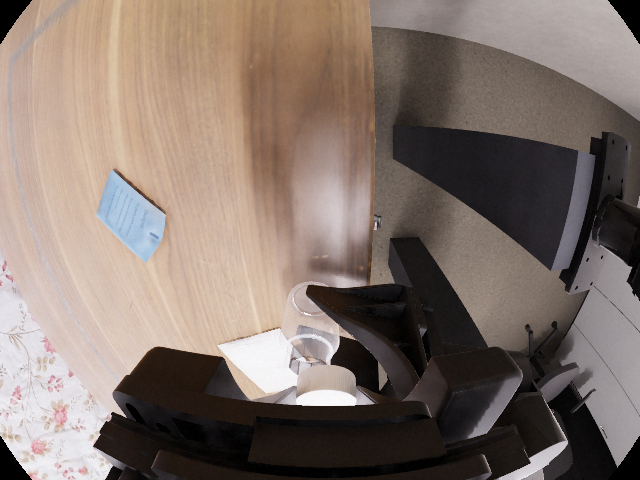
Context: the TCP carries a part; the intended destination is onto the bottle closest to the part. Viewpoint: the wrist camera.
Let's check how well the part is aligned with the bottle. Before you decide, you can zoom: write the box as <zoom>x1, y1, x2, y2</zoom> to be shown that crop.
<zoom>240, 300, 390, 450</zoom>
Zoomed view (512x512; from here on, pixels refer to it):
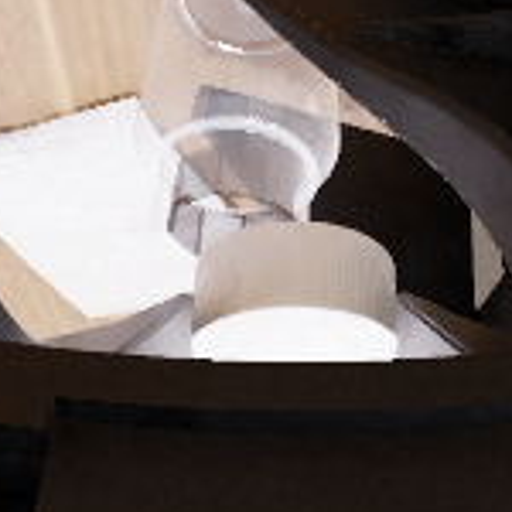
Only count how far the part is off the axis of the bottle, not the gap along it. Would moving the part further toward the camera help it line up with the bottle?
No
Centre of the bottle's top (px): (228,229)
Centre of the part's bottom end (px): (294,275)
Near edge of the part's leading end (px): (301,220)
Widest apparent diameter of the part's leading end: 198 px
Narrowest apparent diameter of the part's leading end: 100 px
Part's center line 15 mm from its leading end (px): (294,343)
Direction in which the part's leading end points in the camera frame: [0.02, -0.45, 0.89]
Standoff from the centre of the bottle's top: 14.4 mm
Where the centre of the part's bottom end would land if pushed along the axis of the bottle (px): (296,216)
